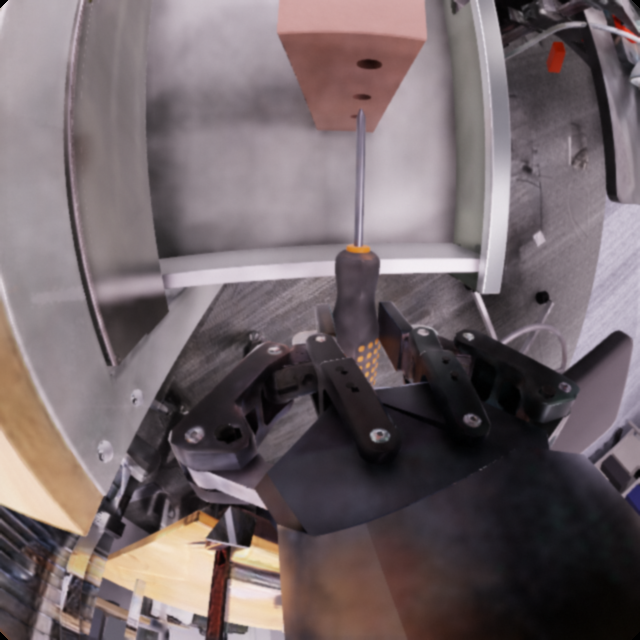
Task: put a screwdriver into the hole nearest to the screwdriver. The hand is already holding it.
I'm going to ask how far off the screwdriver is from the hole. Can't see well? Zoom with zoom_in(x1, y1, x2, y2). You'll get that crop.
zoom_in(310, 70, 420, 180)
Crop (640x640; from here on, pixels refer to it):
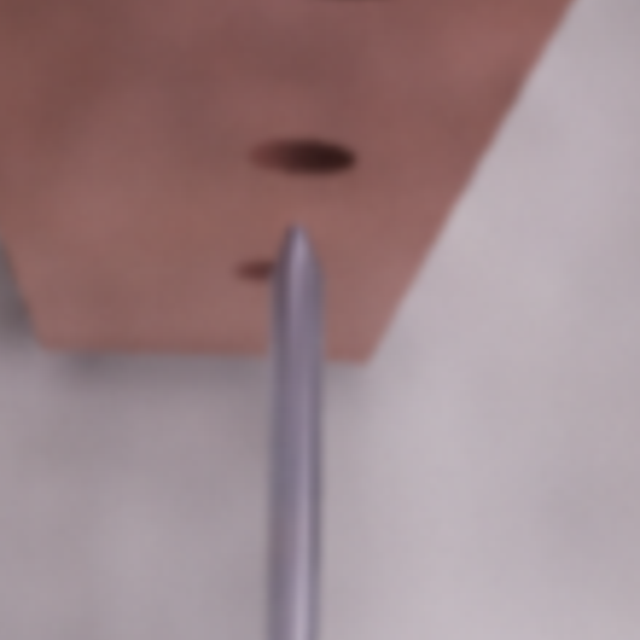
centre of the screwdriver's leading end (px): (297, 228)
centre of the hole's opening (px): (302, 157)
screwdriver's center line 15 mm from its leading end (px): (295, 395)
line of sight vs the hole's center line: 72°
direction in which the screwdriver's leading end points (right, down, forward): [0.01, -0.91, -0.41]
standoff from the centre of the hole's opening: 7.6 mm
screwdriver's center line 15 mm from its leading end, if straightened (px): (293, 394)
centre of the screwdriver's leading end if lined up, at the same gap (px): (300, 237)
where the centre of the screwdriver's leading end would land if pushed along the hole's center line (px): (298, 147)
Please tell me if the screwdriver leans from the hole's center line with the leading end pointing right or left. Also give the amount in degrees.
1° left
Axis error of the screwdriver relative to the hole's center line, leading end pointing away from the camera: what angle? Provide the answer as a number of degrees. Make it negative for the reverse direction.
-1
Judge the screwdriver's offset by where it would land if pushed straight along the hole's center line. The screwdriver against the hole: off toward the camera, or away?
toward the camera
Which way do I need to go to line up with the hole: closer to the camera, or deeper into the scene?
Deeper into the scene.
